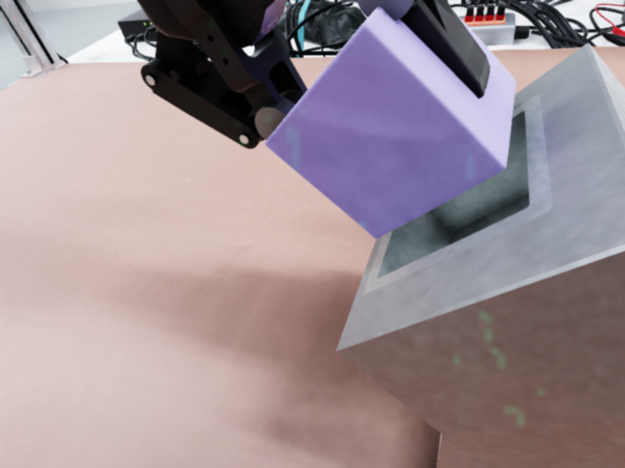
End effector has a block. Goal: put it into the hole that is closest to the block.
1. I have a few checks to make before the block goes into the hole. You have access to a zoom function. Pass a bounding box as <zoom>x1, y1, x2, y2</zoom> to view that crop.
<zoom>300, 60, 620, 380</zoom>
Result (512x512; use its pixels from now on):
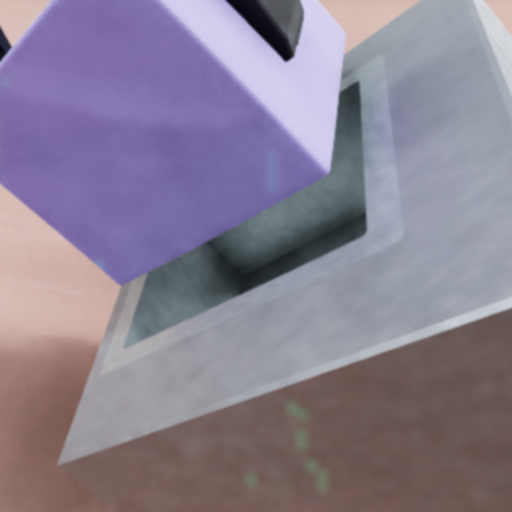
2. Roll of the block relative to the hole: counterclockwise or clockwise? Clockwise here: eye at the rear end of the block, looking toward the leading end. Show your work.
Across its leading end, its midline runs from (148, 219) to (340, 93)
Matched to the hole, that would run from (146, 223) to (341, 89)
So it's rolled about 4° clockwise
So: clockwise
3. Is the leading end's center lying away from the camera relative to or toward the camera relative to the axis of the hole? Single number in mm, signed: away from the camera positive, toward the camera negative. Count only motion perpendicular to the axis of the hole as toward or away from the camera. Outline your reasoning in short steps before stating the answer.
Leading end at (231, 165), hole at (240, 216)
Gap along the axis ≈ 7.3 mm
Pushed straight in, it lands at (250, 184)
Its miss has a component of 17.8 px away from the camera
Scale that way ≈ 1.57 px/mm
Offset = 17.8 / 1.57 = 11.3 mm
So: 11.3
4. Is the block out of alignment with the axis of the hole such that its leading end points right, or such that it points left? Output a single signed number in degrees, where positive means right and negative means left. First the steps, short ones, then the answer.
Leading end at (231, 165)
50 mm back along its center line: (88, 24)
If it were straight, that would be at (91, 21)
The difference has a component of 3.8 px left
At about 4.51 px/mm, that's 3.8 / 4.51 = 0.8 mm
Its rear end leans asin(0.8 / 50) = 1° that way, so its leading end points right
So: 1
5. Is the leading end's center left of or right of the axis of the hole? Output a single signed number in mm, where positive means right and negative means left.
7.0
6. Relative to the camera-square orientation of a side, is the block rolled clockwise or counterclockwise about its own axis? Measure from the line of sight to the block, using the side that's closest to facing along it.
clockwise
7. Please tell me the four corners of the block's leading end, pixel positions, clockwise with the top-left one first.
(172, 159), (348, 32), (331, 174), (119, 292)
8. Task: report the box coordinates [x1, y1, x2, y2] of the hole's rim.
[121, 79, 367, 354]
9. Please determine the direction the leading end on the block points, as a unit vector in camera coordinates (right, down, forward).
[0.75, 0.62, 0.23]
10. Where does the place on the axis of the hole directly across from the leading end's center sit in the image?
(220, 196)
